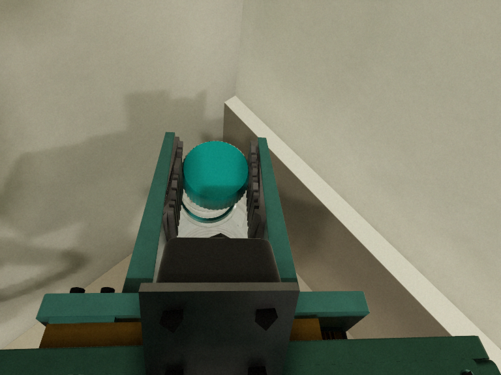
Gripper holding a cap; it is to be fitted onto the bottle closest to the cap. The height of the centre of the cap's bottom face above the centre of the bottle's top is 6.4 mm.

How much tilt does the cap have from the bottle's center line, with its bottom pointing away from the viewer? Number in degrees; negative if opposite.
1
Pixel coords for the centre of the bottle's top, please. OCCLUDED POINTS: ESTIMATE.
(208, 185)
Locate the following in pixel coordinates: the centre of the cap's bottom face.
(215, 179)
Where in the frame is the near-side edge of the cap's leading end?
(216, 210)
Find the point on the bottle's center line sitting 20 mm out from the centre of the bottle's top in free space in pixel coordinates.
(207, 166)
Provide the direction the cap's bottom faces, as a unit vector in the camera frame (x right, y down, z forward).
[-0.13, 0.41, 0.90]
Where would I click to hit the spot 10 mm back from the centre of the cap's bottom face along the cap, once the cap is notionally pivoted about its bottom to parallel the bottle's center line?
(215, 170)
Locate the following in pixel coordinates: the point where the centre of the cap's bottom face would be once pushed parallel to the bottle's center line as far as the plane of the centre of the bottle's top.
(215, 185)
